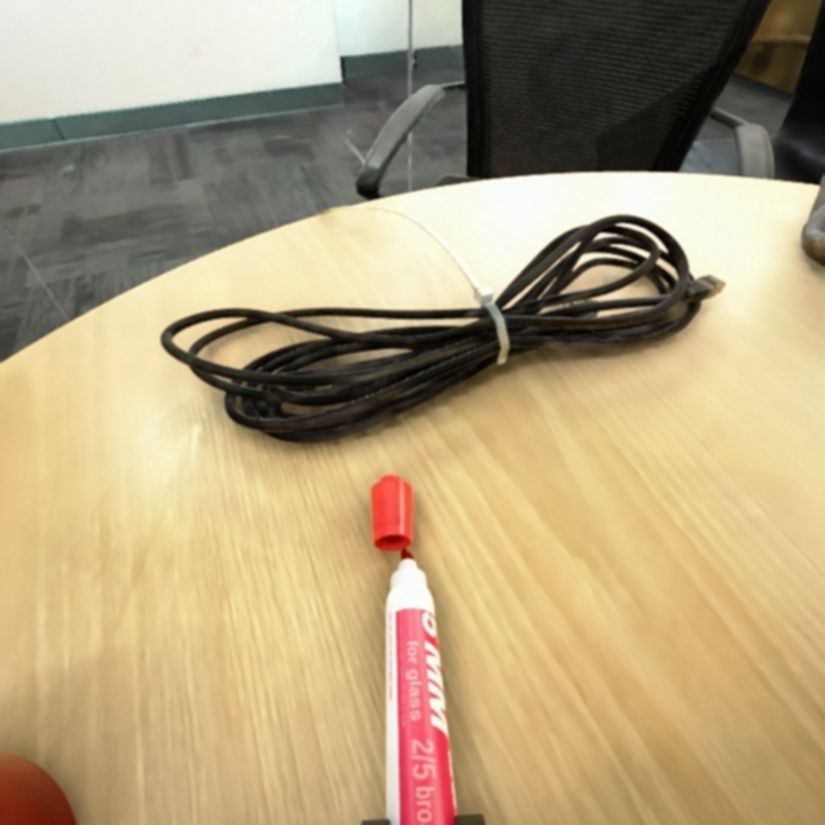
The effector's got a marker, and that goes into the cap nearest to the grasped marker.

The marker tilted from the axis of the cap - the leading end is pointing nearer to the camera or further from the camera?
Further
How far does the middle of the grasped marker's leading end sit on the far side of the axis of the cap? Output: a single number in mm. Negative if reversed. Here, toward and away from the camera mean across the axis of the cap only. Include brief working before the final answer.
Leading end at (405, 550), cap at (392, 543)
Gap along the axis ≈ 1.9 mm
Pushed straight in, it lands at (404, 546)
Its miss has a component of 3.6 px further from the camera
Scale that way ≈ 1.18 px/mm
Offset = 3.6 / 1.18 = 3.1 mm
=> 3.1
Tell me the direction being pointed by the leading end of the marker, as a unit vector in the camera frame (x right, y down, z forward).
[-0.05, -0.54, 0.84]
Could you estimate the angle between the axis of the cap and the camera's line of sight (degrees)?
64 deg
